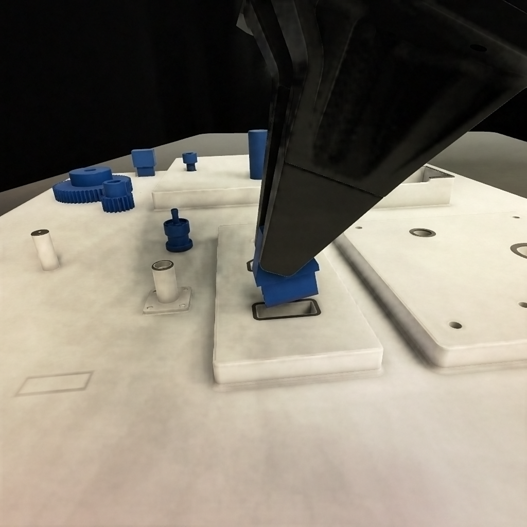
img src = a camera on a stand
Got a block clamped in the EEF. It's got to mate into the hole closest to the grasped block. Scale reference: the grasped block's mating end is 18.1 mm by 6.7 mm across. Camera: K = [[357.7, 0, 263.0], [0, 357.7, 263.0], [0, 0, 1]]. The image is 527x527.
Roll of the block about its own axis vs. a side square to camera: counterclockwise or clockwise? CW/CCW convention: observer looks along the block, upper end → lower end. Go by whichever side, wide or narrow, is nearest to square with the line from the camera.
Counterclockwise
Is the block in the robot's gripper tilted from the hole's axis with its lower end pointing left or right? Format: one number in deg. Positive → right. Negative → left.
+10.6
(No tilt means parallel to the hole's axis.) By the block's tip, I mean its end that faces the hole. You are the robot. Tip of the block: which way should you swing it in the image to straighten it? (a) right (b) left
b
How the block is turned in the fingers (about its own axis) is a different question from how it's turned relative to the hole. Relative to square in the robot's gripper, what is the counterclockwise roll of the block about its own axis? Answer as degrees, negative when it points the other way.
+1.3
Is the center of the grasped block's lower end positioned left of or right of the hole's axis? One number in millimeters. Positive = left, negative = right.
-1.6
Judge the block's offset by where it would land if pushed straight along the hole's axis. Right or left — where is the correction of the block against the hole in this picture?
Left
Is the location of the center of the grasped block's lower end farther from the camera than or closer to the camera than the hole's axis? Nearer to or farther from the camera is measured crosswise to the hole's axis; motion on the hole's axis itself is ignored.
Farther
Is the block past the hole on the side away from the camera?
Yes
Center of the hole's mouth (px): [285, 308]
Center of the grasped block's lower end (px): [290, 296]
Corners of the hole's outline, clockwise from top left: [256, 305], [311, 300], [316, 312], [258, 317]
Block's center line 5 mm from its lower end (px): [287, 283]
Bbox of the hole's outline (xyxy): [256, 300, 316, 317]
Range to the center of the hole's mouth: 12.5 cm
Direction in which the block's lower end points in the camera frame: [0.21, 0.88, 0.42]
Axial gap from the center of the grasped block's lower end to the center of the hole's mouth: 4.5 mm
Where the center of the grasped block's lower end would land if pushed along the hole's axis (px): [290, 307]
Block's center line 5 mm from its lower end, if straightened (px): [290, 283]
